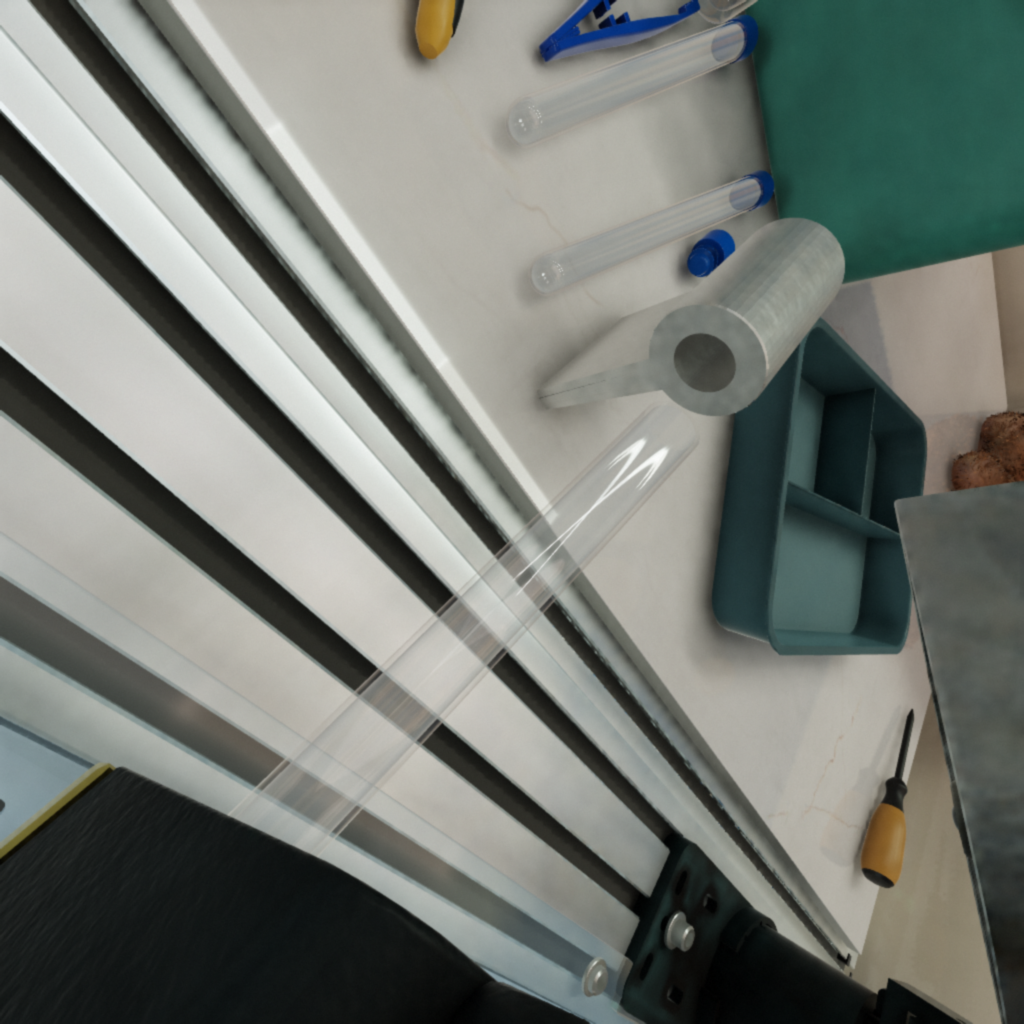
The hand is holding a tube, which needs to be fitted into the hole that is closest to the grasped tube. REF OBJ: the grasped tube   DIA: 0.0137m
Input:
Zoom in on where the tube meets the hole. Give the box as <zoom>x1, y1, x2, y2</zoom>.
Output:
<zoom>550, 350, 850, 650</zoom>
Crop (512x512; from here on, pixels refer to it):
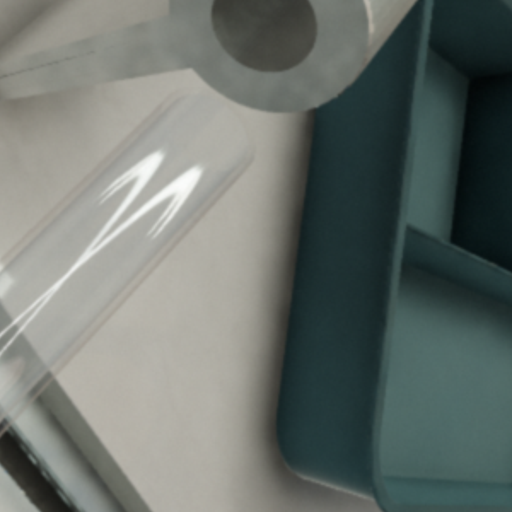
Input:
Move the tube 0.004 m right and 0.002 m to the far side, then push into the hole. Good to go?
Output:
Not yet. That move goes the wrong way. Swing the tube's back end 2 degrees right and 5 degrees to the near side, pivoting on its leading end. Move the tube 0.004 m left and 0.002 m to the far side. Then slide it straight in.
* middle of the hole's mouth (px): (262, 23)
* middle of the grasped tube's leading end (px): (207, 132)
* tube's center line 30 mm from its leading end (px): (65, 278)
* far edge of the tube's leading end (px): (183, 158)
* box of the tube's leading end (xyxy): [161, 86, 256, 176]
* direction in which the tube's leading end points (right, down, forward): [0.67, -0.62, 0.41]
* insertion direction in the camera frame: [0.62, -0.62, 0.48]
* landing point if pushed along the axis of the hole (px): (293, 33)
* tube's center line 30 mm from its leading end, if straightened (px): (80, 277)
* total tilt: 5 degrees
